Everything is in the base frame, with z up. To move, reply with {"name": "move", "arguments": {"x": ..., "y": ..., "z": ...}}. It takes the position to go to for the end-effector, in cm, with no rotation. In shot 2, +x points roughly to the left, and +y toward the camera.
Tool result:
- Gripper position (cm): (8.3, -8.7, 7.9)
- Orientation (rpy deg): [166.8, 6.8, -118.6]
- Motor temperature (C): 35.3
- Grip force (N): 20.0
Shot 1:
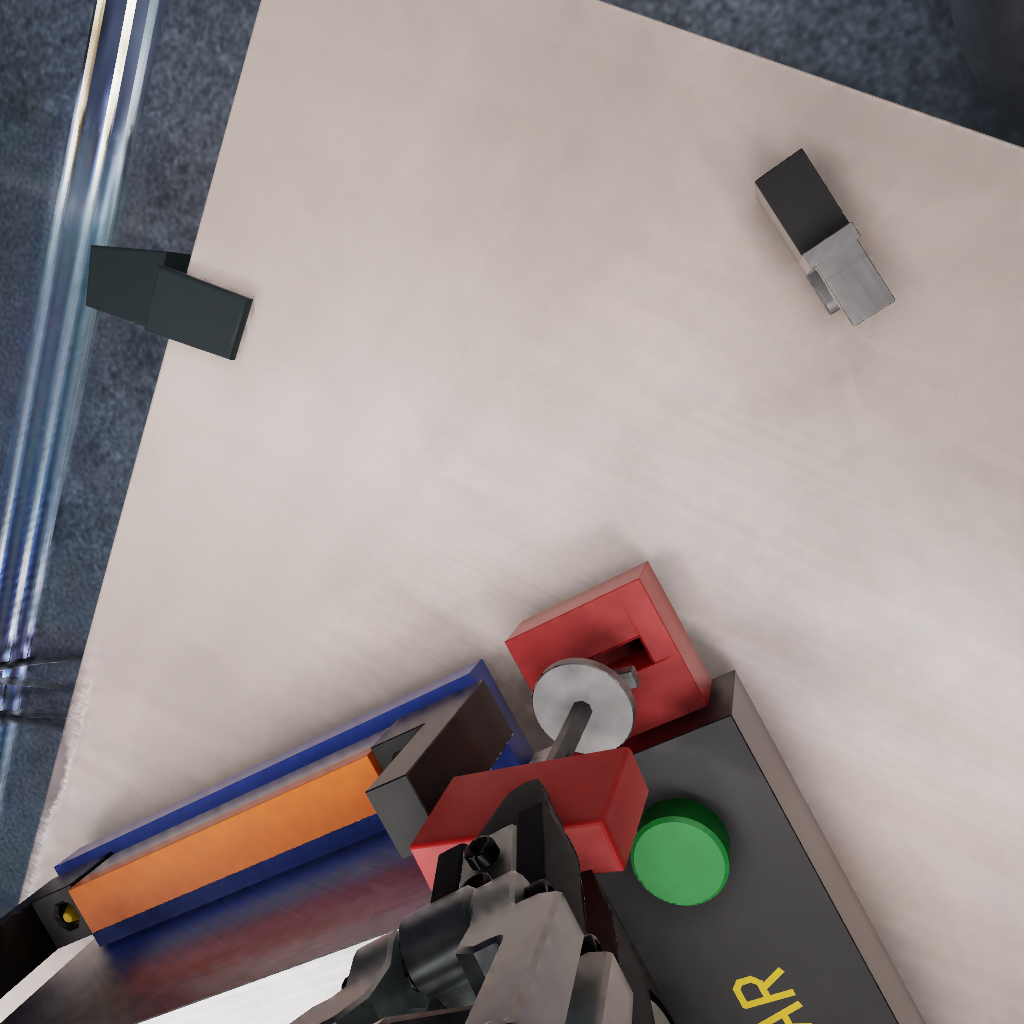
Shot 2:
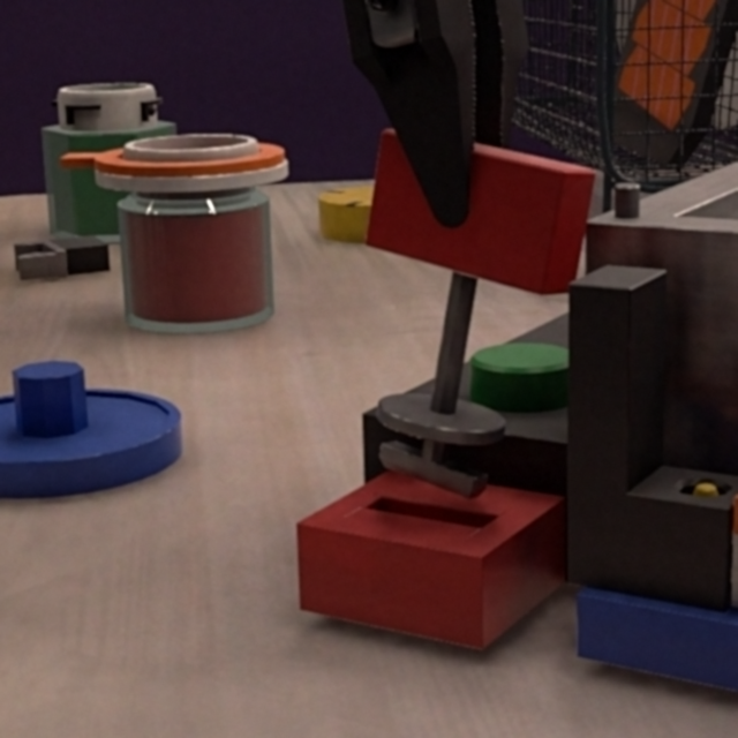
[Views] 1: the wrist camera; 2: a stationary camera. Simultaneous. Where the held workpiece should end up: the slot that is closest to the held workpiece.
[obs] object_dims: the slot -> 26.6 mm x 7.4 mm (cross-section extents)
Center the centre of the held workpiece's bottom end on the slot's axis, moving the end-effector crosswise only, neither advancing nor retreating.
{"name": "move", "arguments": {"x": 8.3, "y": -8.7, "z": 7.9}}
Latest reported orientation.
[166.8, 6.8, -118.6]
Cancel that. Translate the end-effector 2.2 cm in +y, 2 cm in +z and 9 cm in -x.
{"name": "move", "arguments": {"x": -0.7, "y": -6.5, "z": 9.9}}
